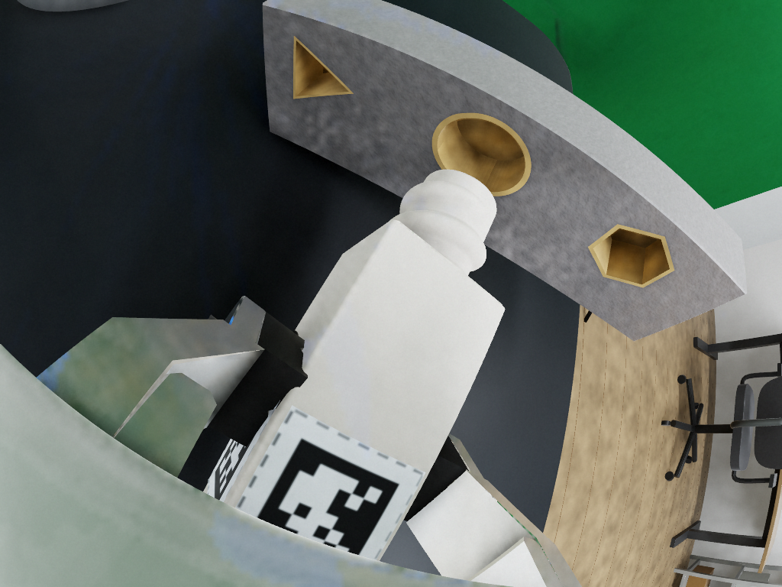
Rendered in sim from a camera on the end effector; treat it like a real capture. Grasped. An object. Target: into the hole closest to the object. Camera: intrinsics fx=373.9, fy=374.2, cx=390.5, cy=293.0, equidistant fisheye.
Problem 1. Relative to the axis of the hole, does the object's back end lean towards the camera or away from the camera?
away
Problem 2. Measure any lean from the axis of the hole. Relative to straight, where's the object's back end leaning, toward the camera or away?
It's leaning away from the camera.
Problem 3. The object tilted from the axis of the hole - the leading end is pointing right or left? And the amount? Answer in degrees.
0°
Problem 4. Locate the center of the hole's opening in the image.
(480, 157)
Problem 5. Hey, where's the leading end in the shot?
(460, 197)
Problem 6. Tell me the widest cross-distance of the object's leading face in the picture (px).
79 px
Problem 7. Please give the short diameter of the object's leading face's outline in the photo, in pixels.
47 px
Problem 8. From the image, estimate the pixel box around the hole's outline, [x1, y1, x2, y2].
[437, 118, 525, 192]
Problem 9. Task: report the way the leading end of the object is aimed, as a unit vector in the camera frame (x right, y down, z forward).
[0.46, -0.82, 0.33]
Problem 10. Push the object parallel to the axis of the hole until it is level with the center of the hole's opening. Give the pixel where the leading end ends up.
(480, 158)
